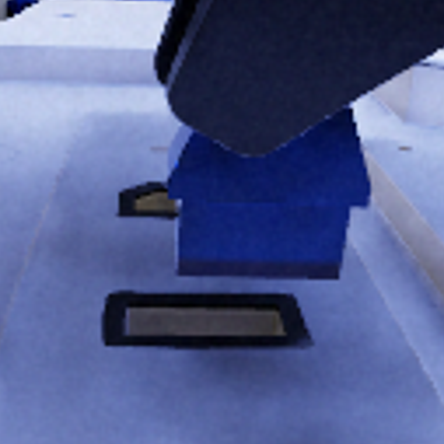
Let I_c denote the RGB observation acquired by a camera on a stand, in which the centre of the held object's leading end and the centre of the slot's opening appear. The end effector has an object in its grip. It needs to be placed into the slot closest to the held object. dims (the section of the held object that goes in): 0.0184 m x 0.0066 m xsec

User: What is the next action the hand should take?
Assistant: Move the object 5.6 mm to the left and 0.6 mm further from the camera. Then slide it straight in.
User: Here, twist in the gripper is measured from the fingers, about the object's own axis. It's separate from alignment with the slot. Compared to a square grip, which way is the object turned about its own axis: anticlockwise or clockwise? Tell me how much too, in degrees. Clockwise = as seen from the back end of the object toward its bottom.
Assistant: Clockwise, 6°
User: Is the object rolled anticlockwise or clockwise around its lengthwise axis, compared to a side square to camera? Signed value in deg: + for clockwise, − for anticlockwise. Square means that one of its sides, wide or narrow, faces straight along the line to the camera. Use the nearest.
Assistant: -10
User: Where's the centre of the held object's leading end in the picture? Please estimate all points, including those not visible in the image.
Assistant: (255, 264)
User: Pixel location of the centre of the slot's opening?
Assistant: (204, 318)
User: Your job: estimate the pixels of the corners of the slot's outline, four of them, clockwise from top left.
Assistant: (125, 301), (278, 303), (288, 336), (122, 334)
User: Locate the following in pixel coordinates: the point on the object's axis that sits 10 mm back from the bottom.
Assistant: (264, 182)
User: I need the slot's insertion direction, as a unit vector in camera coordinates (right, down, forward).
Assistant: [-0.13, 0.90, 0.41]
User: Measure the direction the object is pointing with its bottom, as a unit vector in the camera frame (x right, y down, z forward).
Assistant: [-0.14, 0.91, 0.40]
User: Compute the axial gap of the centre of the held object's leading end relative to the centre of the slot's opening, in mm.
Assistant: 8.3 mm
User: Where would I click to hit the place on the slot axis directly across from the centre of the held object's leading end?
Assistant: (207, 258)
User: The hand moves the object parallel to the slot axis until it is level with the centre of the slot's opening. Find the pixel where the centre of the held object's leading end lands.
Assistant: (250, 324)
